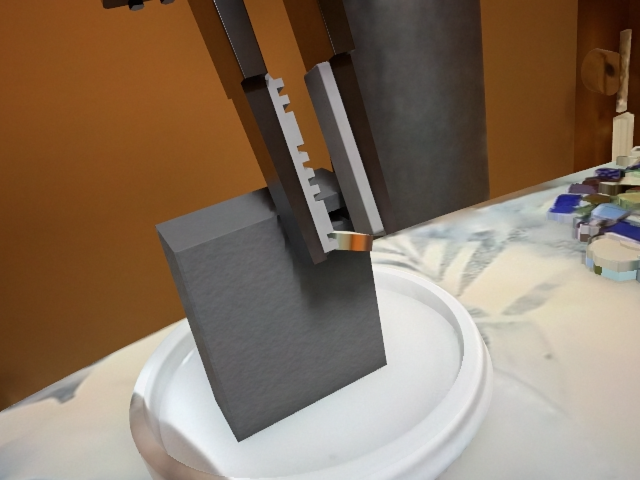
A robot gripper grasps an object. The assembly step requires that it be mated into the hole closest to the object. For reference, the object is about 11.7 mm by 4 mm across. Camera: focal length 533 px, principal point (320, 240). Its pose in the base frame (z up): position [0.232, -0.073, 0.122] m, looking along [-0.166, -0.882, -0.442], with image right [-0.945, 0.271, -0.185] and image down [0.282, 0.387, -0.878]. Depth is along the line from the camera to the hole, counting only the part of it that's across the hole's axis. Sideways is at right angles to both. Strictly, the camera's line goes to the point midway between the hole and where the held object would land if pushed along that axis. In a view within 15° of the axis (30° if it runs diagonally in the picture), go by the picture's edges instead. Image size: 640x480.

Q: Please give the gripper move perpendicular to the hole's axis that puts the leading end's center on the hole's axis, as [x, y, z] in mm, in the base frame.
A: [-2.2, -0.5, 3.1]

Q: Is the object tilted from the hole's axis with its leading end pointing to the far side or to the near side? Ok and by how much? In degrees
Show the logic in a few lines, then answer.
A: If it were straight, the object would be seen about 35° from end-on
It's seen about 21° from end-on
Its rear end leans 35 - 21 = 14° to the near side, so its leading end points to the far side
Answer: far side, 14 degrees

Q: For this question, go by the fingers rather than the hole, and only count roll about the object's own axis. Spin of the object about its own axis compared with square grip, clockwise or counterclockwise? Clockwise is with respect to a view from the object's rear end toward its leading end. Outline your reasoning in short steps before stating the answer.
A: Across its leading end, its midline runs from (330, 245) to (331, 230)
Square in the fingers, that would run from (333, 244) to (328, 230)
So it's rolled about 23° clockwise
Answer: clockwise

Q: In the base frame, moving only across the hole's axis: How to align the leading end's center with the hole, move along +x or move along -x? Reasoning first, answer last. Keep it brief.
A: Move toward the bottom of the picture ≈ -3.7 mm, along [0.74, 0.16, -0.66]
Move to the far side ≈ -0.8 mm, along [-0.64, -0.14, -0.75]
x: -3.7 × 0.74 + -0.8 × -0.64 = -2.2 mm
Answer: -x

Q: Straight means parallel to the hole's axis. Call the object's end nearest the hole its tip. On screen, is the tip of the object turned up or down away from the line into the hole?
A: down

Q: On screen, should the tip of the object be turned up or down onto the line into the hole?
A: up

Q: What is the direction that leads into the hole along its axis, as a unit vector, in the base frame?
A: [0.21, -0.98, 0.00]

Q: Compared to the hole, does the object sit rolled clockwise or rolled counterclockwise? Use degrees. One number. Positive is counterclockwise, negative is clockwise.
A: -23
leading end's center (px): (331, 237)
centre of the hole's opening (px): (329, 220)
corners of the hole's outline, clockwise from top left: (307, 220), (347, 205), (349, 220), (311, 235)
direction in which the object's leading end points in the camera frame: [-0.33, -0.08, 0.94]
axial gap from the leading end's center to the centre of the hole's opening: 4.0 mm
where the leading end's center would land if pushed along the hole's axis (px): (324, 233)
